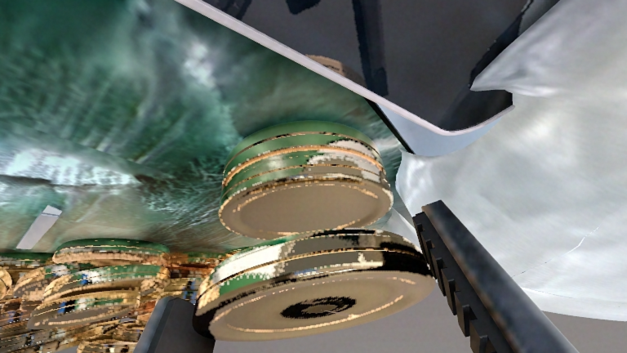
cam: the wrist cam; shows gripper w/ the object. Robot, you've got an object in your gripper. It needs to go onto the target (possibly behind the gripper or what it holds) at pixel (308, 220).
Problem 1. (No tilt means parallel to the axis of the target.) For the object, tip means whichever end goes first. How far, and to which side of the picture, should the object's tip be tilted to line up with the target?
3° to the right
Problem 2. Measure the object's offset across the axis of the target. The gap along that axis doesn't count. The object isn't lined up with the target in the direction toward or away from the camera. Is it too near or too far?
Too near
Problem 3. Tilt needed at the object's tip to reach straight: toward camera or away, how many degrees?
Toward, 13°
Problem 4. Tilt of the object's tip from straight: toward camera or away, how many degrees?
Away, 13°
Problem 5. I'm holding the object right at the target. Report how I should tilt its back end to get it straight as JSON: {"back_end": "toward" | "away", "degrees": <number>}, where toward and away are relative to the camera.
{"back_end": "away", "degrees": 13}
